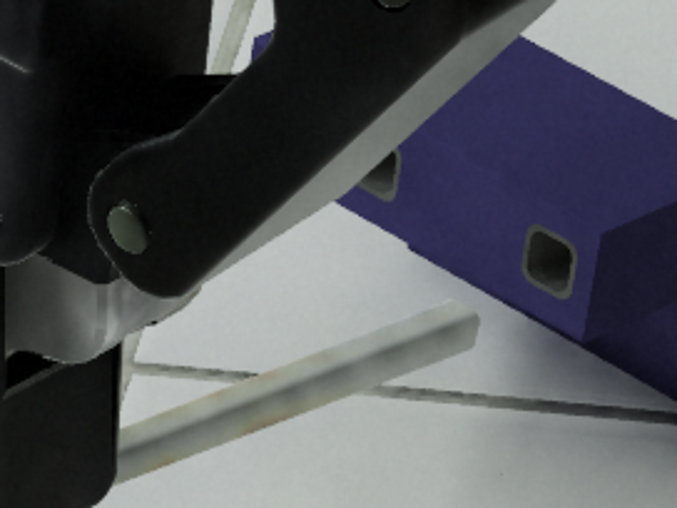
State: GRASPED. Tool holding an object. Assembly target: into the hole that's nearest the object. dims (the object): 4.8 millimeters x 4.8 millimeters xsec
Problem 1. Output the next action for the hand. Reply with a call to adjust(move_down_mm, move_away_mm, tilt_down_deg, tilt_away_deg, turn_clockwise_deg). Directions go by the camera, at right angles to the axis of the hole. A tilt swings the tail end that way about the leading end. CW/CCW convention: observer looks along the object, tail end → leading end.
adjust(-2.3, -0.1, 2, 7, 0)

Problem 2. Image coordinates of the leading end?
(459, 324)

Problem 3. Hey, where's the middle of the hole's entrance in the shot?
(549, 261)

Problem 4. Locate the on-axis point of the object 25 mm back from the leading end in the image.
(319, 379)

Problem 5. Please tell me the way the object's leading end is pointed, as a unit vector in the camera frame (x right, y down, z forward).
[0.58, -0.17, 0.80]

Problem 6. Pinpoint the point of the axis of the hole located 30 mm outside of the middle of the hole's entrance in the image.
(366, 341)

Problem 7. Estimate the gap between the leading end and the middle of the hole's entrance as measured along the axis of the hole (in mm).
16 mm

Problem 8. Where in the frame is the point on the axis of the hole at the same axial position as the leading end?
(451, 304)

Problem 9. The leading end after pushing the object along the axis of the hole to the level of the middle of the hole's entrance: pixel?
(557, 281)
